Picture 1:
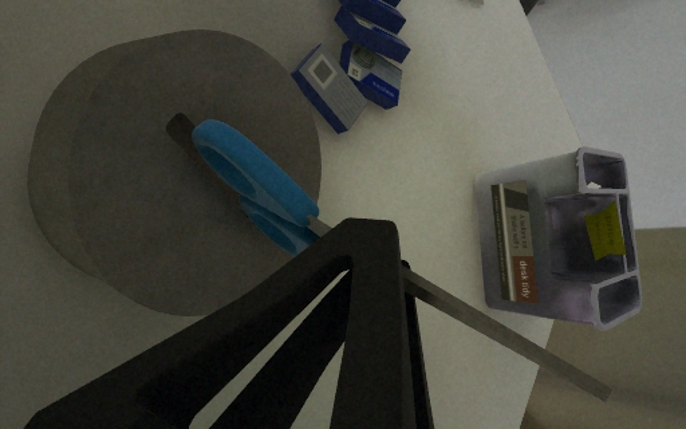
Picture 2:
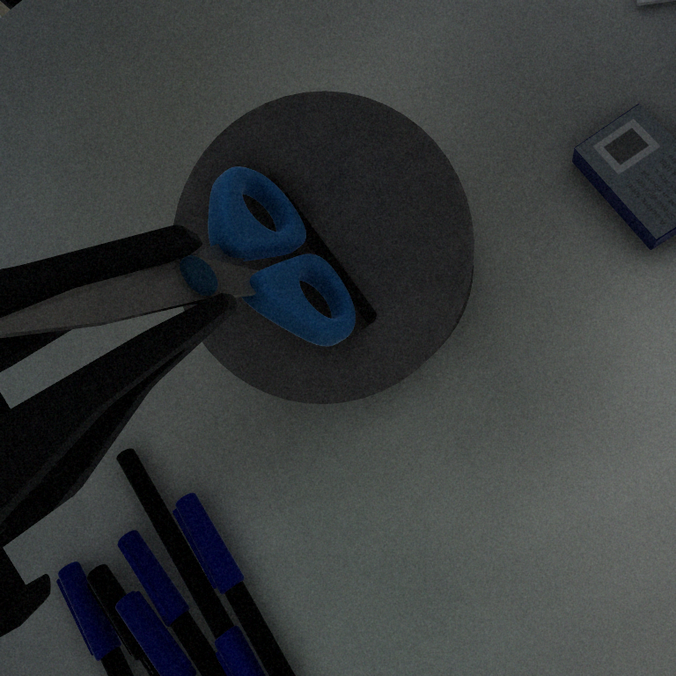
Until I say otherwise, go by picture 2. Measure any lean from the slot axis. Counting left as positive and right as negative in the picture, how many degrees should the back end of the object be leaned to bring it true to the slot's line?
-8°

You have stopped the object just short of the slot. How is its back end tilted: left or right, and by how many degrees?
Left, 8°

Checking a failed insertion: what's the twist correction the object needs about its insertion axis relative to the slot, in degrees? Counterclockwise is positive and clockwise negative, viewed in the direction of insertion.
4°

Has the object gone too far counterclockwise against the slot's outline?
No

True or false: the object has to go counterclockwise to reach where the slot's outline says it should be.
True.

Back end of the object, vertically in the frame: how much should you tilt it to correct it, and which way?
8°, up

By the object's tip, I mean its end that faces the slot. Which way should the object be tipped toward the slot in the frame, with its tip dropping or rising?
dropping
